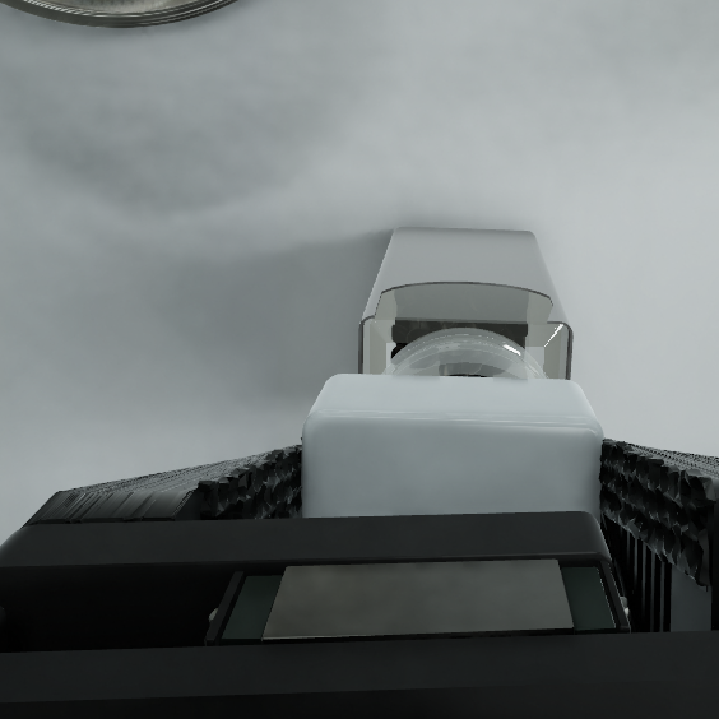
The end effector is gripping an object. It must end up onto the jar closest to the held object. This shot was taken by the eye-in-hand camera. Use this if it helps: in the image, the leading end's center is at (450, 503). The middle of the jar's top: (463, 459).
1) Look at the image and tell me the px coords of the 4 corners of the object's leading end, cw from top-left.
(323, 372), (584, 379), (574, 632), (317, 627)
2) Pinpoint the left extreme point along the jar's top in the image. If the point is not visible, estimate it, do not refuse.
(359, 458)
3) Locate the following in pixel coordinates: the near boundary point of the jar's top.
(464, 361)
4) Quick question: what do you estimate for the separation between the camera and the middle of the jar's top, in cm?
19.7 cm
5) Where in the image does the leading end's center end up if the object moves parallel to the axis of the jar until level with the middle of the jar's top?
(451, 461)
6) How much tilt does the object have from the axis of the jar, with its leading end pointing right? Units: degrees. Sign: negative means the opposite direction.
0
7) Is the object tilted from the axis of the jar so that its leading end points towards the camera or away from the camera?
away
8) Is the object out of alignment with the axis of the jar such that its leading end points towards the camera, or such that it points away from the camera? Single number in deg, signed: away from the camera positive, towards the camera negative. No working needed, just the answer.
8
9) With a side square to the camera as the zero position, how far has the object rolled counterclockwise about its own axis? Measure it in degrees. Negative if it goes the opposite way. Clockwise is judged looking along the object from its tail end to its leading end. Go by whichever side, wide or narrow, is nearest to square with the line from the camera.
-1
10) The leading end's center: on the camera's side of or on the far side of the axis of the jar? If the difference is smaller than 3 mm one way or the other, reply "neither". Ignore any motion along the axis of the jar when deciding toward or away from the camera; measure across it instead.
neither
